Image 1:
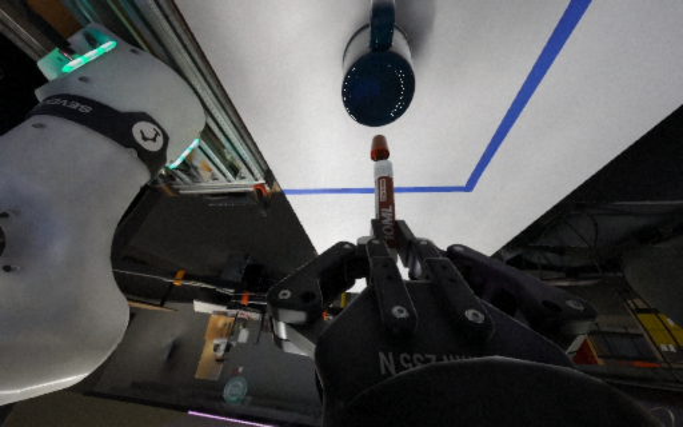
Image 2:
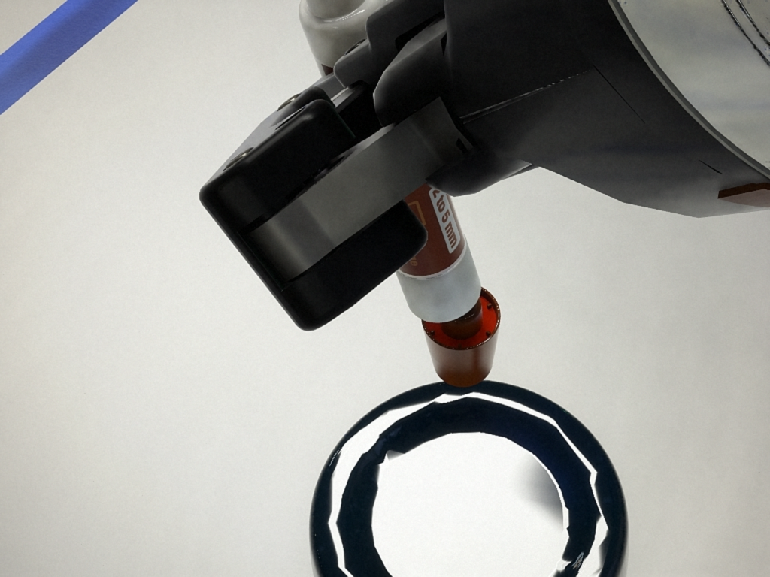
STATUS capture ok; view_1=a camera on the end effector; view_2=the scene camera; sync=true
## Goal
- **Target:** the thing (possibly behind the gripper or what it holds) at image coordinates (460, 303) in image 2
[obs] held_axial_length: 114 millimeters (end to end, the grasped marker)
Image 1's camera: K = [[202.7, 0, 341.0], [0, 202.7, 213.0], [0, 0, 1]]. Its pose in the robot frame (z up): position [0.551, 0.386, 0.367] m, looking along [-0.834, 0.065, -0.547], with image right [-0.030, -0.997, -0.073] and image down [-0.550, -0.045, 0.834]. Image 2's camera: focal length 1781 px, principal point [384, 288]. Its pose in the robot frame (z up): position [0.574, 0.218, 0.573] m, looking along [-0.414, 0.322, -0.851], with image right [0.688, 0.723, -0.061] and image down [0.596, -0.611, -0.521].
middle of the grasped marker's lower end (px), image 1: [383, 165]
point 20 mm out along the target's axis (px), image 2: [457, 258]
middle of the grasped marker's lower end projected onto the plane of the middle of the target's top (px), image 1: [382, 160]
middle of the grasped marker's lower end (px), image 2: [444, 293]
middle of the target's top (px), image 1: [379, 159]
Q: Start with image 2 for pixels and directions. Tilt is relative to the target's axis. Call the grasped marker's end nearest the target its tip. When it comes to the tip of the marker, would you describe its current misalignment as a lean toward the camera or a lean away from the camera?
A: Toward
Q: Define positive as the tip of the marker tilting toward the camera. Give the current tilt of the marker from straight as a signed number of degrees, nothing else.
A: 9
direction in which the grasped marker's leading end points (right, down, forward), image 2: [0.25, 0.63, 0.74]
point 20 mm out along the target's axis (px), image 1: [380, 174]
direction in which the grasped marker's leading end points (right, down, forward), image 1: [0.03, -0.94, 0.33]
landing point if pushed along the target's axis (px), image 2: [445, 306]
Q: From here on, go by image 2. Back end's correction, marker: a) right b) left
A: a
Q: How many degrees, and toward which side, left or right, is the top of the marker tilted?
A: 11 degrees, left
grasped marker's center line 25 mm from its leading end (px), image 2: [419, 223]
